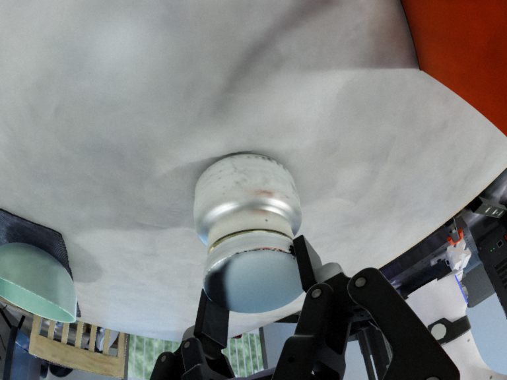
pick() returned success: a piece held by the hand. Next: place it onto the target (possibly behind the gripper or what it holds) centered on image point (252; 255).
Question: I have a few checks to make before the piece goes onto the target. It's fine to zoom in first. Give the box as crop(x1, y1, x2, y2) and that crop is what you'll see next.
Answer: crop(180, 150, 330, 300)
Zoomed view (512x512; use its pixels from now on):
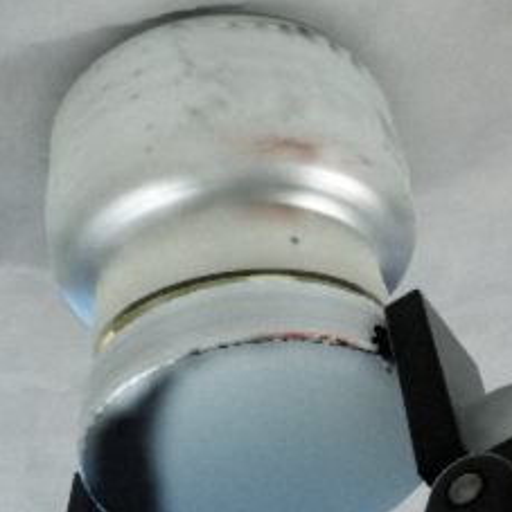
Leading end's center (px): x=256, y=411
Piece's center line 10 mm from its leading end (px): x=262, y=453
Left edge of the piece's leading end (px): x=83, y=428
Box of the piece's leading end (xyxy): [79, 278, 428, 508]
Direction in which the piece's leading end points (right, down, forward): [-0.09, -0.50, 0.86]
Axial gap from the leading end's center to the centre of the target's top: 12.7 mm
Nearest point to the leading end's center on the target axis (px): x=253, y=419
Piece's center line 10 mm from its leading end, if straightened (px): x=262, y=460
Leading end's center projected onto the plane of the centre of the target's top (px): x=249, y=351

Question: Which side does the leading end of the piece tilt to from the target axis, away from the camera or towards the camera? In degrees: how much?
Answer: 15° away

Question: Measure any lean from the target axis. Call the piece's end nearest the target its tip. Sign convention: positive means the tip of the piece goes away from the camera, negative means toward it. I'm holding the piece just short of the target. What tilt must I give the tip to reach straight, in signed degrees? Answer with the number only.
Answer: -15

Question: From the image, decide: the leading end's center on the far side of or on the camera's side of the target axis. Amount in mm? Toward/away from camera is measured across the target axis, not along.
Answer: 3.3 mm to the camera's side

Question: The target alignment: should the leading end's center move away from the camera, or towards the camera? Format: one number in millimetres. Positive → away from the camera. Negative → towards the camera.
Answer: 3.3
